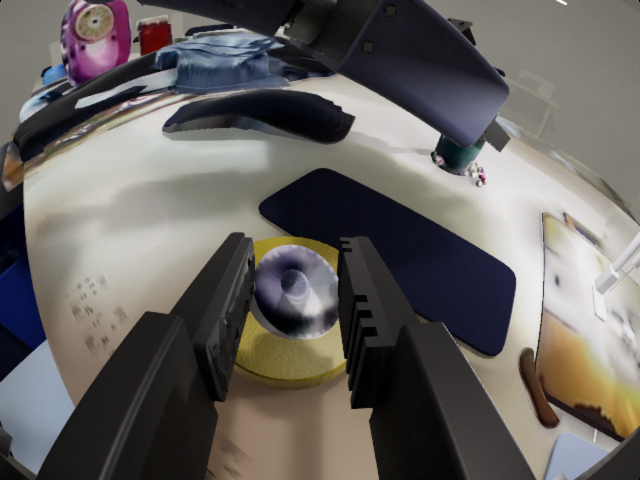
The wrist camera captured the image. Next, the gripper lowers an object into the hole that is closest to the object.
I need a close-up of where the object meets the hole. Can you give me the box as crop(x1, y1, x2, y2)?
crop(170, 190, 420, 440)
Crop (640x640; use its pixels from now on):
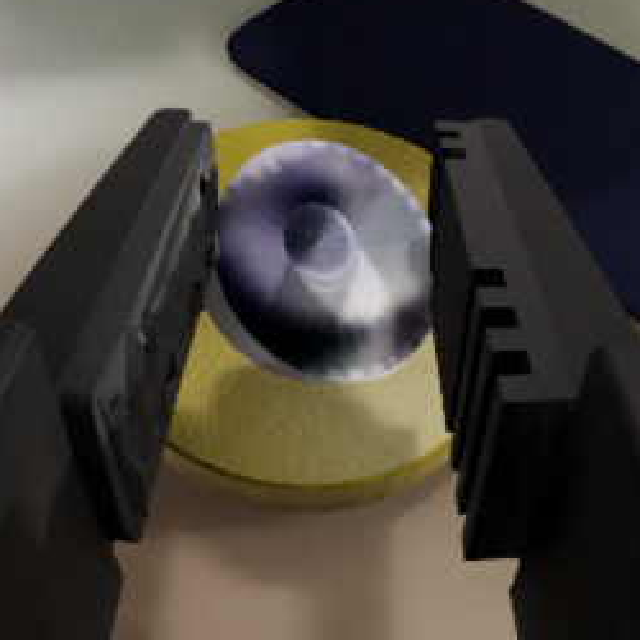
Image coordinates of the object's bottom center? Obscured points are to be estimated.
(333, 274)
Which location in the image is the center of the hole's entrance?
(305, 273)
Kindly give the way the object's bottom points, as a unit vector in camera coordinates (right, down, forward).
[-0.05, 0.31, 0.95]
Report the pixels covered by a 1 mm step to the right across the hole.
6.8
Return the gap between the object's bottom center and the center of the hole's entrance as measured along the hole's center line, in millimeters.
23.3 mm
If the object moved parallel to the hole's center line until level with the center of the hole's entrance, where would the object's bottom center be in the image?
(325, 364)
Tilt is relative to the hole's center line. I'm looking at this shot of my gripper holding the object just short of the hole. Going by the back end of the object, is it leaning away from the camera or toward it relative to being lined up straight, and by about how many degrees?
Toward the camera, 27°
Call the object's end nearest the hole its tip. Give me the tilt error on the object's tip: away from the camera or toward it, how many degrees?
Away from the camera, 27°
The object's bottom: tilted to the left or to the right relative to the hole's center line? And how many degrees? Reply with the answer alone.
right, 3°
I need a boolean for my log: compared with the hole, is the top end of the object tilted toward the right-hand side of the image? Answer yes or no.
no
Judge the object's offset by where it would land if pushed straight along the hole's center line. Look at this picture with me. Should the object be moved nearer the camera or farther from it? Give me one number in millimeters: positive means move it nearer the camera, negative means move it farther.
-14.7 mm
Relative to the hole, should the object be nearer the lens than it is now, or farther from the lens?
Farther
